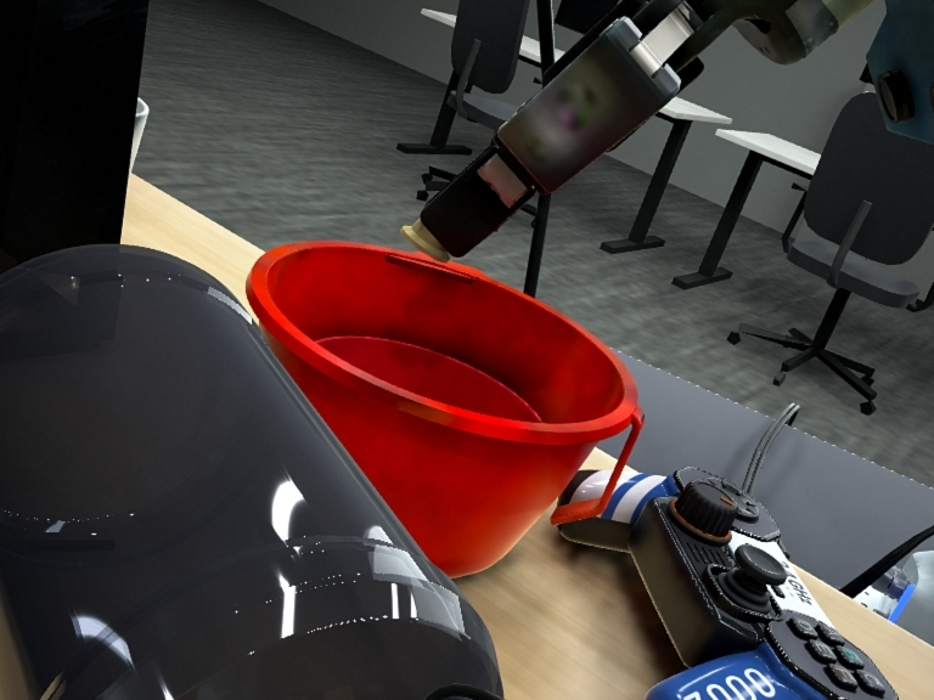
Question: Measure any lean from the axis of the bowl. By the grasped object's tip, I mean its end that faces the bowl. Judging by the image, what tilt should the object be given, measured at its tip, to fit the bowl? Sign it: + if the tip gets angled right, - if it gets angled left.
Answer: 15°
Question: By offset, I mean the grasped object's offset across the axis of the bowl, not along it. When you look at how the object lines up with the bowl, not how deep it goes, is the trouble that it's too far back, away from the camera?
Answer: Yes
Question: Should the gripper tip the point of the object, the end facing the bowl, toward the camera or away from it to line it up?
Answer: Away from it
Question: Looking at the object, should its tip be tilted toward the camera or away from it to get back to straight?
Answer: away
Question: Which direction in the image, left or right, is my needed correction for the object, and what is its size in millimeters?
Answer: Right, 18.2 mm
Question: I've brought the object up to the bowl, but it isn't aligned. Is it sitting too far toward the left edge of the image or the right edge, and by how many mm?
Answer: The left edge, 18.2 mm
